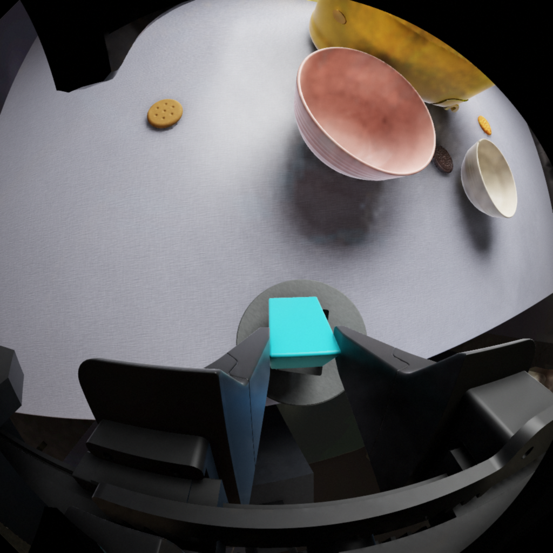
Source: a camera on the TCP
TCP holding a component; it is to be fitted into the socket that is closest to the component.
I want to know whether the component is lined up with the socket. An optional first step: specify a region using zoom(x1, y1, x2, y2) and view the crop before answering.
zoom(230, 240, 380, 390)
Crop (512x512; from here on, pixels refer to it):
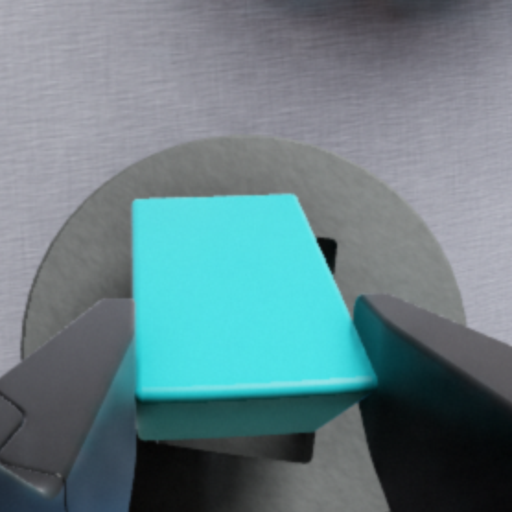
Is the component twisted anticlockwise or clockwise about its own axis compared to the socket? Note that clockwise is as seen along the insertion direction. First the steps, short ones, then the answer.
Across its leading end, its midline runs from [134, 317] to [307, 310]
Matched to the socket, that would run from [135, 300] to [306, 327]
So it's rolled about 12° anticlockwise
So: anticlockwise
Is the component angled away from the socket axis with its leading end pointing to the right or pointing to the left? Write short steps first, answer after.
Leading end at [221, 314]
30 mm back along its center line: [238, 254]
If it were straight, that would be at [219, 257]
The difference has a component of 19.1 px to the right
At about 7.58 px/mm, that's 19.1 / 7.58 = 2.5 mm
Its tail end leans asin(2.5 / 30) = 5° that way, so its leading end points to the left
So: left
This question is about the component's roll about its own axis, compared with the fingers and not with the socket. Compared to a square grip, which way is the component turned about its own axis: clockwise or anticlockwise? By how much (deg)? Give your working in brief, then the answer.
Across its leading end, its midline runs from [134, 317] to [307, 310]
Square in the fingers, that would run from [134, 315] to [307, 312]
So it's rolled about 1° anticlockwise
So: anticlockwise, 1°
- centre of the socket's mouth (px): [245, 338]
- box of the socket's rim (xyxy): [145, 220, 337, 464]
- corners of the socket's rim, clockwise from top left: [183, 220], [337, 239], [311, 464], [145, 441]
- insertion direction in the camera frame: [0.07, 0.45, 0.89]
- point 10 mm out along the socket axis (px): [246, 325]
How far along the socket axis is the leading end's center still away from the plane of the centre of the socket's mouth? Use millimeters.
Can't tell exactly when looking along the axis: about 5 to 22 mm. A side view would help.
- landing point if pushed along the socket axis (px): [222, 335]
